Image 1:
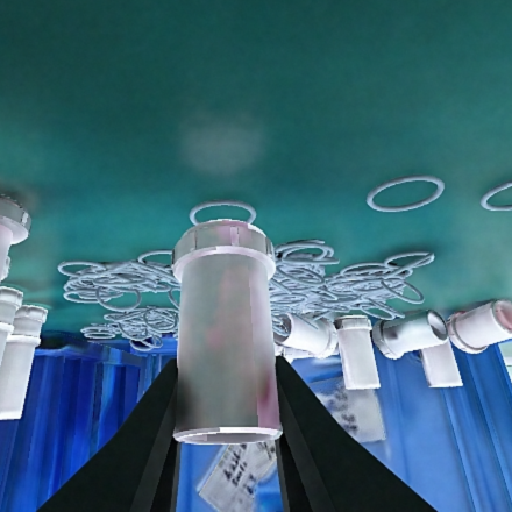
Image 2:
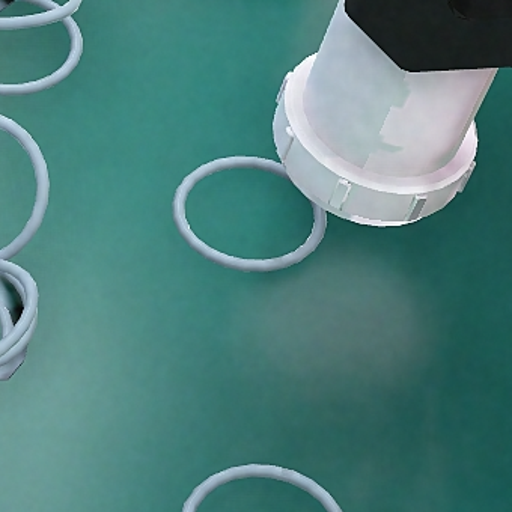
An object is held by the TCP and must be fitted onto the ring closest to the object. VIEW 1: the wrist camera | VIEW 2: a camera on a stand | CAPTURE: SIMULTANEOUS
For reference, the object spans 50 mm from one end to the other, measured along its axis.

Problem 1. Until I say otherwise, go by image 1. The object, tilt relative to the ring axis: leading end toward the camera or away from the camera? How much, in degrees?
8.9 degrees away

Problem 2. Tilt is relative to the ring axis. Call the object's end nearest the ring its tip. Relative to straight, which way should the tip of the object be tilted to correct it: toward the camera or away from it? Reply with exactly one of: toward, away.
toward

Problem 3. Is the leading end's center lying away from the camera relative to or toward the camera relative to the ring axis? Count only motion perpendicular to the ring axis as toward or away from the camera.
Toward

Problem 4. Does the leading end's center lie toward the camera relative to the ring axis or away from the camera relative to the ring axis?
Toward

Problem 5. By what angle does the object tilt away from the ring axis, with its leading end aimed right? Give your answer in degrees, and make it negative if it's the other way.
0.2
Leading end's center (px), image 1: (223, 241)
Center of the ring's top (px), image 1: (222, 218)
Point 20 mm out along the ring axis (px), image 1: (224, 272)
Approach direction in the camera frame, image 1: [-0.03, -0.86, 0.51]
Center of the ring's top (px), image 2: (250, 209)
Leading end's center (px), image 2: (361, 161)
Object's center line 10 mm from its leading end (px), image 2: (381, 117)
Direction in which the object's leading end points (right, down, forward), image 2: [-0.20, 0.61, 0.77]
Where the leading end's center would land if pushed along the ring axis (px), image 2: (347, 230)
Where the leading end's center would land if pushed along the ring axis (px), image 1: (222, 198)
